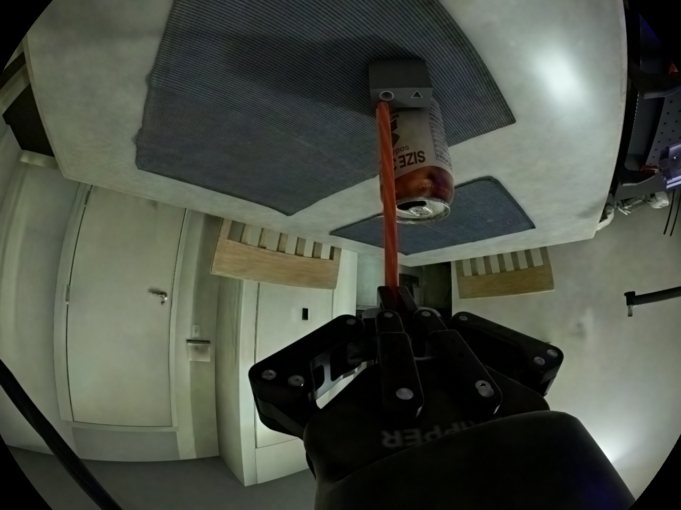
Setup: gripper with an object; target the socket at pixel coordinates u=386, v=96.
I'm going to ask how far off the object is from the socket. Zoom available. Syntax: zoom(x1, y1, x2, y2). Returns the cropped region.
zoom(330, 40, 430, 140)
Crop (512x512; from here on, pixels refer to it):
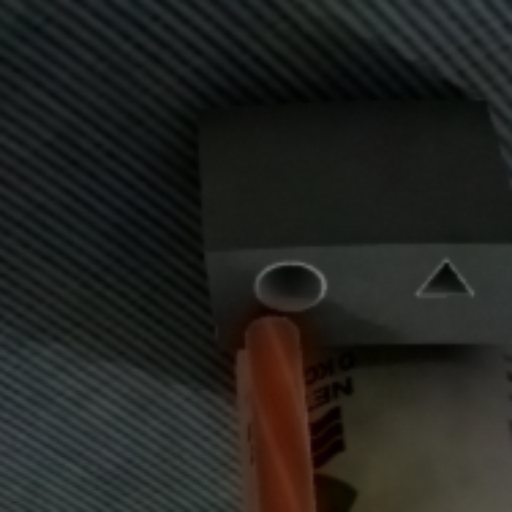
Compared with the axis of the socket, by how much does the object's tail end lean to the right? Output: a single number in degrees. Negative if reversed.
0
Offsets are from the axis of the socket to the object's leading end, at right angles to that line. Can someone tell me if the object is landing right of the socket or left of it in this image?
It's landing left of it.
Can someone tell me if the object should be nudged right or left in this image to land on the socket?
It should be nudged right.
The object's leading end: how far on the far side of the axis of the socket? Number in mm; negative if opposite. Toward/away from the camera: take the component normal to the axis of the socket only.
+8.3
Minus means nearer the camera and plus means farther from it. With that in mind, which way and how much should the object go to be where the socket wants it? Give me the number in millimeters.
-8.3 mm
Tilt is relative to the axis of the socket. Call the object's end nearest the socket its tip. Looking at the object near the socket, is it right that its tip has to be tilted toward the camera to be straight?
No
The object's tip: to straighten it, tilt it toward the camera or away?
Away, by 5°.
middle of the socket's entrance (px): (290, 287)
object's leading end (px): (271, 331)
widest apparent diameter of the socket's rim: 64 px
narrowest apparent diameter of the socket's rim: 45 px
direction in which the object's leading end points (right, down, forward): [0.01, -0.99, 0.15]
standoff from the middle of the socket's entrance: 2.0 mm
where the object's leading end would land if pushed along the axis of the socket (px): (271, 323)
